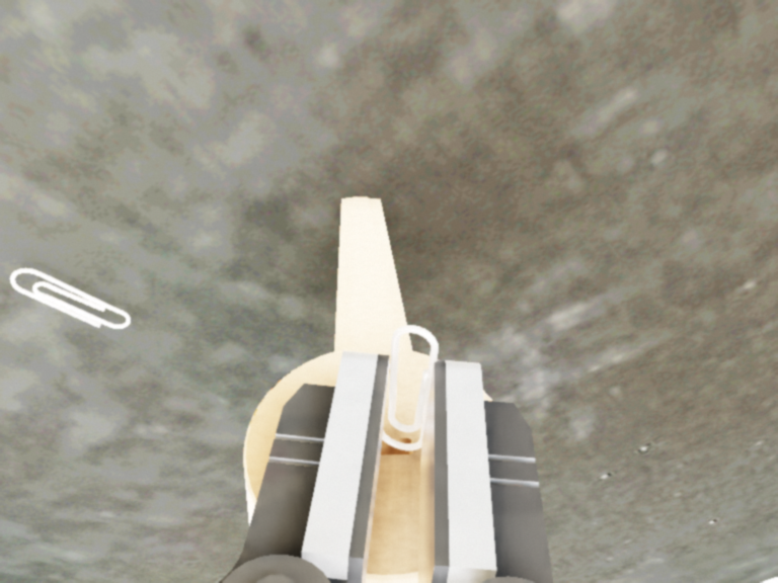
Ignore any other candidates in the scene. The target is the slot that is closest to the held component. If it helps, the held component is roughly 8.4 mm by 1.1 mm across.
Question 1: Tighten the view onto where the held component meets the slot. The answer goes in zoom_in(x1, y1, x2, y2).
zoom_in(290, 320, 460, 490)
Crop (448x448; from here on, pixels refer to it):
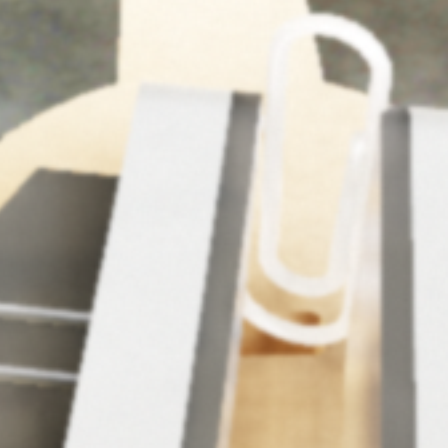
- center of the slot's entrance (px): (243, 334)
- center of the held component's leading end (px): (288, 336)
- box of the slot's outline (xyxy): [158, 311, 327, 357]
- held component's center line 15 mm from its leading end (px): (306, 186)
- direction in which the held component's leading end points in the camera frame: [-0.06, 0.71, 0.70]
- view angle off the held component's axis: 34°
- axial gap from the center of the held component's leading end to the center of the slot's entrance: 0.8 mm
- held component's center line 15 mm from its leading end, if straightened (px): (311, 185)
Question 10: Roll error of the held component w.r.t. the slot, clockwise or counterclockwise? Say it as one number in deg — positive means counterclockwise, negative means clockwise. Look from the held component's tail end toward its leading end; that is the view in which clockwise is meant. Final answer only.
-22
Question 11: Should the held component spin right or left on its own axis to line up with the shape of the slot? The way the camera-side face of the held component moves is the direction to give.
right
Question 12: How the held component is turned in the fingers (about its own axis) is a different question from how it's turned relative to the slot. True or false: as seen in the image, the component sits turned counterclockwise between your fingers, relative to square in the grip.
False
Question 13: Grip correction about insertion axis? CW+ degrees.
-13°
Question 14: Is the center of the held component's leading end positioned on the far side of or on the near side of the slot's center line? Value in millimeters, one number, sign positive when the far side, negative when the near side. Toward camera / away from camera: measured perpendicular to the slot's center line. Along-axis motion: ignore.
-0.3
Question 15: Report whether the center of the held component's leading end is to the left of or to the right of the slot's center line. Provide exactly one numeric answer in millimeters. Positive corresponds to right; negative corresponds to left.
+2.8
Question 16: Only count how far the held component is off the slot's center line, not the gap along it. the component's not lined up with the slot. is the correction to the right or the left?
to the left
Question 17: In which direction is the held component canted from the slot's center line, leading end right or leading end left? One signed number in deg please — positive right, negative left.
+1
